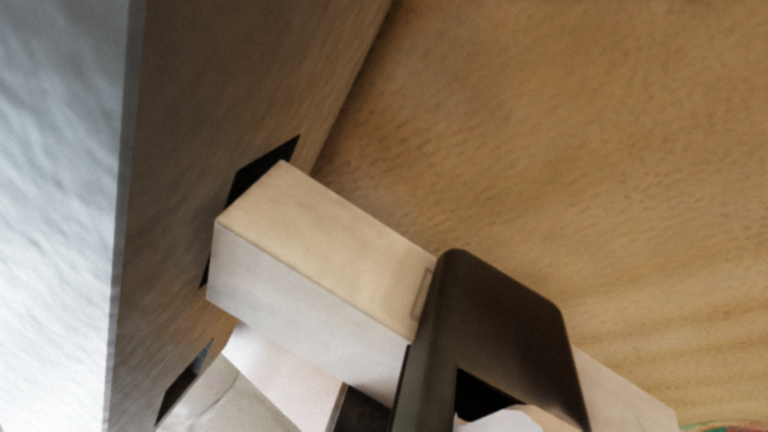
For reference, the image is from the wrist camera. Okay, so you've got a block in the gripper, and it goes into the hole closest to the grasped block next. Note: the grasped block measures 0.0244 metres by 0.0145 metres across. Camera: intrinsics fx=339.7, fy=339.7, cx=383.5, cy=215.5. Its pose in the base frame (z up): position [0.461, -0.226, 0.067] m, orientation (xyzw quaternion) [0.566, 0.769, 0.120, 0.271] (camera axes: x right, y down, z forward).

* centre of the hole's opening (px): (249,212)
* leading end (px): (240,232)
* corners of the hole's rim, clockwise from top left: (236,171), (301,132), (257,236), (197,290)
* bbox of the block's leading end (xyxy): [204, 157, 281, 299]
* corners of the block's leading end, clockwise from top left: (213,218), (281,157), (256,241), (204,299)
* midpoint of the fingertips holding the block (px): (446,330)
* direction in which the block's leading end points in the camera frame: [-0.84, -0.54, -0.07]
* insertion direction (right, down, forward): [-0.83, -0.55, -0.05]
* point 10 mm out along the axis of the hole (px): (299,245)
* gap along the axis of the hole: 1.5 mm
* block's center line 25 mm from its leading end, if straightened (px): (371,318)
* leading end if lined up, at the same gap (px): (256,217)
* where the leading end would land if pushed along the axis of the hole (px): (232,227)
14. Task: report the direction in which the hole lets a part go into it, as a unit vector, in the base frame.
[-0.30, -0.95, 0.00]
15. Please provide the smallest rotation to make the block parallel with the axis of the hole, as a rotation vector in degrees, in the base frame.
[1, 0, 0]
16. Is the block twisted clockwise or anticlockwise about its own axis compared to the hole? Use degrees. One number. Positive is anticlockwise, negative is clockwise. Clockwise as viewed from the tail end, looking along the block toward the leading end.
12
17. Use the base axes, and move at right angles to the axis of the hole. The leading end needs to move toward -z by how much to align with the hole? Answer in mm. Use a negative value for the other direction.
4.1
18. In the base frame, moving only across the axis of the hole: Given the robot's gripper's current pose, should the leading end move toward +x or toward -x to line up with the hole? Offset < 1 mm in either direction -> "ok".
ok
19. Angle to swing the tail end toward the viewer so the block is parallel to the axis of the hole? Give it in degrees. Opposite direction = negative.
1
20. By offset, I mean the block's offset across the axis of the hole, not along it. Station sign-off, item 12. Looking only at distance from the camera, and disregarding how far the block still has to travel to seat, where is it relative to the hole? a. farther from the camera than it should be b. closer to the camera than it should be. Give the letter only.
b
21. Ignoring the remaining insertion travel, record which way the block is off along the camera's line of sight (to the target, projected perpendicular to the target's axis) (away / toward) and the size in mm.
Toward, 2.3 mm
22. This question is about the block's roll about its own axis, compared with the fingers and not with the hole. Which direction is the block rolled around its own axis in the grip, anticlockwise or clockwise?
anticlockwise
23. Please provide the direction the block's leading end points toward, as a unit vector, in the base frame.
[-0.29, -0.96, 0.03]
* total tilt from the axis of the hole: 2°
